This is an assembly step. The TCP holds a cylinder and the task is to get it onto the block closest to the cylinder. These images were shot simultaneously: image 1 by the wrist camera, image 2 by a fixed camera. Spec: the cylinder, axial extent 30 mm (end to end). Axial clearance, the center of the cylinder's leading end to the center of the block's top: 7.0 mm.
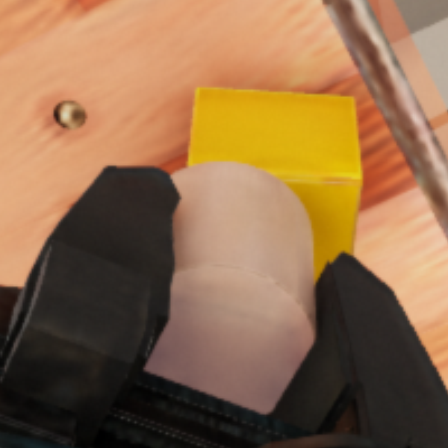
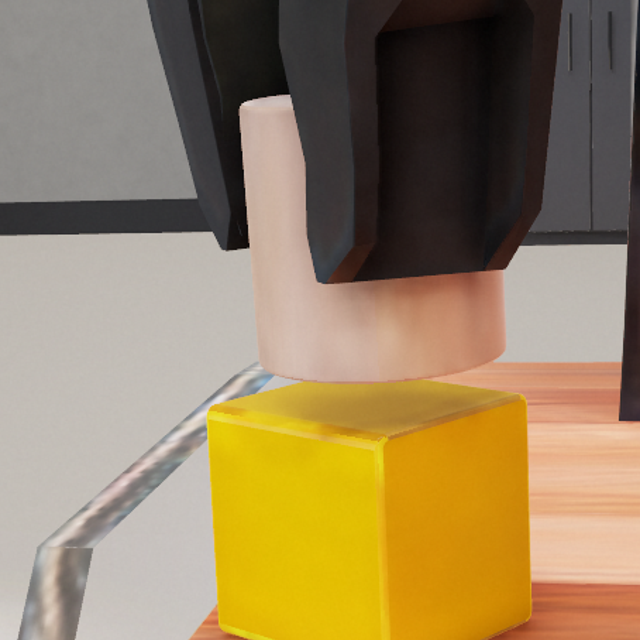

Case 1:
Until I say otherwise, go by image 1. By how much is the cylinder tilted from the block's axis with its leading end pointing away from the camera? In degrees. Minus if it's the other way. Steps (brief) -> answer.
If it were straight, the cylinder would be seen about 34° from end-on
It's seen about 32° from end-on
Its tail end leans 34 - 32 = 2° nearer to the camera, so its leading end points further from the camera
So: +2
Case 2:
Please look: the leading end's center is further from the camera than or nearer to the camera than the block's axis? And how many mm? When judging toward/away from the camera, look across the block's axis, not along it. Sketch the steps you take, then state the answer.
Image 1: leading end at (223, 237), block at (269, 243)
Image 2: leading end at (382, 356), block at (366, 398)
Let g be the gap along the axis, d the offset away from image 1's camera, and s the offset to the right in image 1
s ≈ -7.7 mm
In image 1 it looks -0.8 mm out along the axis: 0.56 g + 0.83 d + 0.03 s = -0.8
In image 2 it looks 4.8 mm out along the axis: 0.98 g + 0.16 d + 0.15 s = 4.8
Solving: g = 7.0 mm, d = -5.4 mm
So: 5.4 mm nearer
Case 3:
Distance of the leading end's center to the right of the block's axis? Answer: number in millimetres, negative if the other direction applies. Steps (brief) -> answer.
Leading end at (223, 237), block at (269, 243)
Gap along the axis ≈ 7.0 mm
Pushed straight on, it lands at (225, 214)
Its miss has a component of 45.8 px to the left
Scale that way ≈ 5.91 px/mm
Offset = 45.8 / 5.91 = 7.7 mm
So: -7.7
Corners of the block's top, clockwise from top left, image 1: (185, 168), (364, 179), (347, 313), (182, 303)
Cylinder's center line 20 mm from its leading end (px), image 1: (218, 308)
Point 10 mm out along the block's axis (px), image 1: (269, 277)
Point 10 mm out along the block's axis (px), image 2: (363, 318)
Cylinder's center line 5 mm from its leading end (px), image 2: (380, 314)
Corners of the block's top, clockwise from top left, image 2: (202, 405), (355, 366), (530, 391), (379, 437)
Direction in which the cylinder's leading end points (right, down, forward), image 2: [0.06, 0.96, 0.27]
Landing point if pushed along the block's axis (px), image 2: (384, 415)
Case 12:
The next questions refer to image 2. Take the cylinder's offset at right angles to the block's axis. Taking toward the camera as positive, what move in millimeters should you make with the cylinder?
-9.2 mm
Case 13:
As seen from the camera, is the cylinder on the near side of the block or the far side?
near
